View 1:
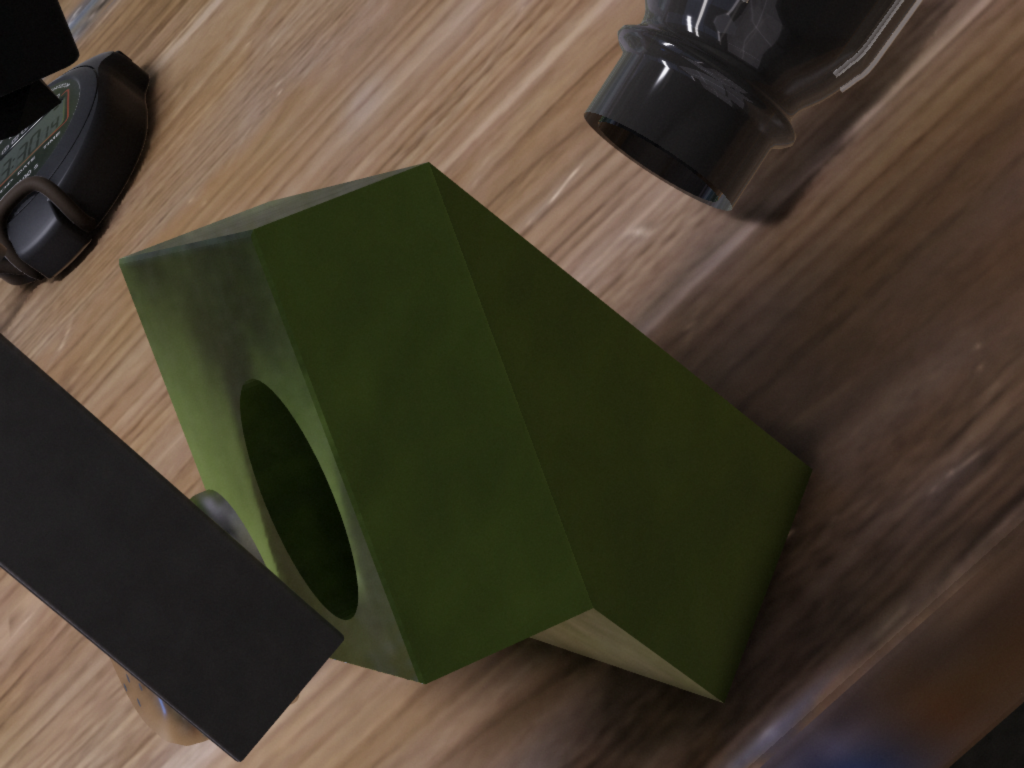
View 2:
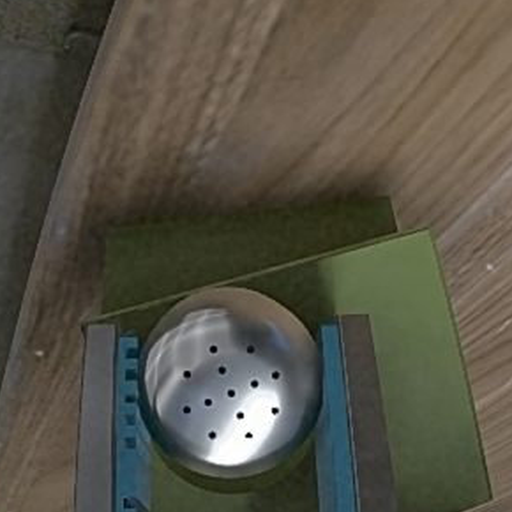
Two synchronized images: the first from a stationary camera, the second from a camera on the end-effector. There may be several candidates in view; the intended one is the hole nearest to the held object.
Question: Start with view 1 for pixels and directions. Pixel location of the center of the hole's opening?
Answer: (297, 499)
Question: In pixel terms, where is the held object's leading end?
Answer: (250, 596)
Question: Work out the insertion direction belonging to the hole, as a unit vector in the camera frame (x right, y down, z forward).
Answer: [0.87, -0.36, 0.33]
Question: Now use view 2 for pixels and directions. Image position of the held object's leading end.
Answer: (227, 371)
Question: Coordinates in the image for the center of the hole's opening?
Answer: (232, 411)
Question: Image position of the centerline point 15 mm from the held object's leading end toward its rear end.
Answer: (230, 385)
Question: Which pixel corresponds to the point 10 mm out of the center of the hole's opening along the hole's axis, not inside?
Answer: (233, 422)
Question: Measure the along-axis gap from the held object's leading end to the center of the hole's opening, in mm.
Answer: 11
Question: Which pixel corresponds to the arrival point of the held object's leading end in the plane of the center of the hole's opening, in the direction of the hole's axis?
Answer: (226, 363)
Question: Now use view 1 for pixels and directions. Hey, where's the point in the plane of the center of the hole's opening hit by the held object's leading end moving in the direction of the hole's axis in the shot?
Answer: (319, 566)
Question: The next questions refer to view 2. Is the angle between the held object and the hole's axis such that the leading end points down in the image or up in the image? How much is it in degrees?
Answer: 1° up
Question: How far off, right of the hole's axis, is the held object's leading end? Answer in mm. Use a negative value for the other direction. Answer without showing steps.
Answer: -1
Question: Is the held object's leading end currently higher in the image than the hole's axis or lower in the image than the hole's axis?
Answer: higher
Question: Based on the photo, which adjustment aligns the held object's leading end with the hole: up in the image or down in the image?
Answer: down
